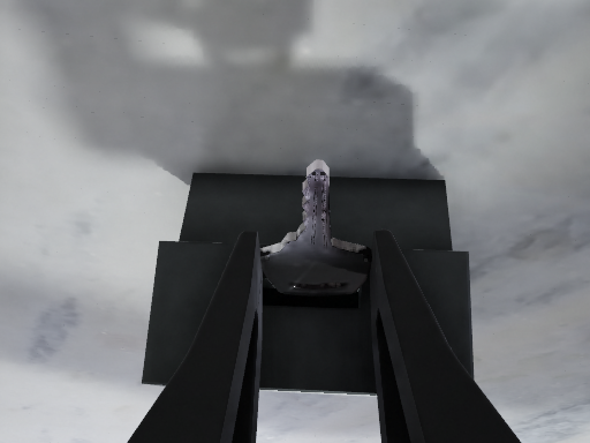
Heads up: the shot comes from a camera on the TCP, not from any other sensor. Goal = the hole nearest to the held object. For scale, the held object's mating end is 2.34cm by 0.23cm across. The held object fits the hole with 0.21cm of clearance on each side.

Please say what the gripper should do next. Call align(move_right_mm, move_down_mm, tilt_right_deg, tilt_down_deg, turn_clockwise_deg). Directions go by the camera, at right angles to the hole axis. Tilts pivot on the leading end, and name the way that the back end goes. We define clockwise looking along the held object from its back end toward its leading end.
align(-3.1, -0.1, -2, 17, 2)

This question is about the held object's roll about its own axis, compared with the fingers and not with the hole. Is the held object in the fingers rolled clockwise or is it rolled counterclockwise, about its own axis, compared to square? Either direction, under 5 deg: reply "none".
none

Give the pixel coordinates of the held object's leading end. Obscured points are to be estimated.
(315, 292)

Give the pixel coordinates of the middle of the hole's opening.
(302, 293)

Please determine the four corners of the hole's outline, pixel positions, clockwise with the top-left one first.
(246, 277), (361, 282), (361, 309), (244, 304)

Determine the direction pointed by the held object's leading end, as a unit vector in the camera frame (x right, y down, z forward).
[0.02, 0.57, 0.82]

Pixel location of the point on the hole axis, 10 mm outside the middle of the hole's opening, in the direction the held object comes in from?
(301, 284)

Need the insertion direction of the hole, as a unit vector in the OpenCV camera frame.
[0.05, 0.30, 0.95]

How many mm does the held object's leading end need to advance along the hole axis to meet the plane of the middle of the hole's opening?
Unclear from nearly end-on: roughly 0 to 14 mm. A side view would settle it.

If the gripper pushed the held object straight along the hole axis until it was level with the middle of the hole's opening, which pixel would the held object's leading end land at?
(315, 293)

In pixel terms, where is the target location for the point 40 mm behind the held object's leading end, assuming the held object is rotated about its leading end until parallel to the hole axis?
(312, 247)
